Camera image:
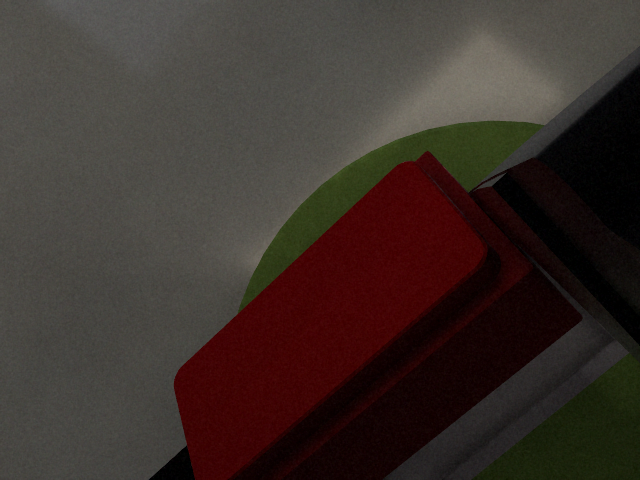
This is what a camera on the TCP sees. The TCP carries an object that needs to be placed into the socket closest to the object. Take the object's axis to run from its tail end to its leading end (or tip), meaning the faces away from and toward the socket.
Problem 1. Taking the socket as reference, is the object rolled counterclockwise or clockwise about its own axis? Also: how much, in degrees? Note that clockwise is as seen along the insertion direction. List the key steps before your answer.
Across its leading end, its midline runs from x=267, y=473 to x=526, y=255
Matched to the socket, that would run from x=268, y=478 to x=523, y=251
So it's rolled about 2° clockwise
=> 2° clockwise
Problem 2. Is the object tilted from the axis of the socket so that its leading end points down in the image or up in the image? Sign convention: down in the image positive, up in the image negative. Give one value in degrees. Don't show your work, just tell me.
8
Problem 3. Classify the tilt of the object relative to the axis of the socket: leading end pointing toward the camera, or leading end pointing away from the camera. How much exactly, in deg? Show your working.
If it were straight, the object would be seen about 22° from end-on
It's seen about 38° from end-on
Its tail end leans 38 - 22 = 16° away from the camera, so its leading end points toward the camera
=> 16° toward
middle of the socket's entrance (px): x=451, y=374
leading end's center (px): x=389, y=370
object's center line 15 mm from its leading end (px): x=340, y=343
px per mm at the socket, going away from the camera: 4.3
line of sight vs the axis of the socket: 17°
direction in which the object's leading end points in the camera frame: [0.61, 0.44, 0.66]
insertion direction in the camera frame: [0.46, 0.27, 0.84]
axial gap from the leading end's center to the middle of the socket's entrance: 36.2 mm
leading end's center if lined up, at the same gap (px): x=393, y=354
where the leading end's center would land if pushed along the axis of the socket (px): x=448, y=387
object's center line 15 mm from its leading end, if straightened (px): x=354, y=361
